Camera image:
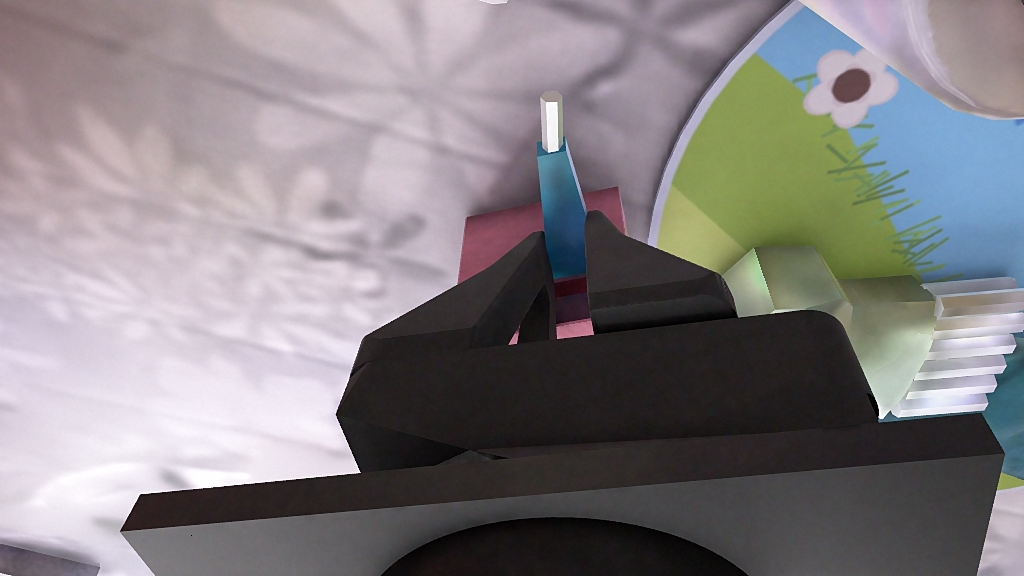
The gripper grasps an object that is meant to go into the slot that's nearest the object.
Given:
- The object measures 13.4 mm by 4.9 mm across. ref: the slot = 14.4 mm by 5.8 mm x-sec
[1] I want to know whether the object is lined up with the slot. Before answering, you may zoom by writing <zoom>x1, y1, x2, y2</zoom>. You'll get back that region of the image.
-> <zoom>480, 80, 750, 350</zoom>
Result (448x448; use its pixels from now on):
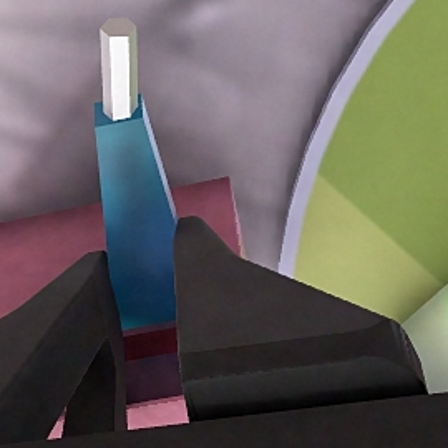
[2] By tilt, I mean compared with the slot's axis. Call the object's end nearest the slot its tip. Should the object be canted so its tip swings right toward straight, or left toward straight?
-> Right
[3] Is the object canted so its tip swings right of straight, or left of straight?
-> Left
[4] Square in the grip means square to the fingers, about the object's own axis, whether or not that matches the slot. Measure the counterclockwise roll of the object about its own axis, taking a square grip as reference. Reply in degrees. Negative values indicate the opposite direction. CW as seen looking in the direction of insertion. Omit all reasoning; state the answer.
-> 0.7
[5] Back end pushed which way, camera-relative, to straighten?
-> Away from the camera.
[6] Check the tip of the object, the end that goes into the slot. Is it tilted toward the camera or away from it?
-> Away from it
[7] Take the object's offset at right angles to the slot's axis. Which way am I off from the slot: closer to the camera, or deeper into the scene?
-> Deeper into the scene.
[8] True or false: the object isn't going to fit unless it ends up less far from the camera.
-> True
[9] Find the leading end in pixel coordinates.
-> [157, 314]
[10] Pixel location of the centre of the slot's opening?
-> [164, 341]
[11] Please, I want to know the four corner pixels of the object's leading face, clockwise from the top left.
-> [113, 307], [201, 297], [203, 321], [114, 331]
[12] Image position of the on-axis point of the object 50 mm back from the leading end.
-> [110, 44]
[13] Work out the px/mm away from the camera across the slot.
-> 4.2
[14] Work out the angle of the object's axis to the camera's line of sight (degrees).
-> 42.4°
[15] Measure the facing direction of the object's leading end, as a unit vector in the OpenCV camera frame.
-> [0.18, 0.65, 0.74]
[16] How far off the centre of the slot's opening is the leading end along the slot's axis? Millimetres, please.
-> 2 mm
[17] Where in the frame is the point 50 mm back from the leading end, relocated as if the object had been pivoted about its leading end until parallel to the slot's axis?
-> [77, 17]
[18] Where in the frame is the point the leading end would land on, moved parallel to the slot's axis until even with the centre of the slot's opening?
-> [160, 325]
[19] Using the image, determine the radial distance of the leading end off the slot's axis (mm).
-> 4 mm
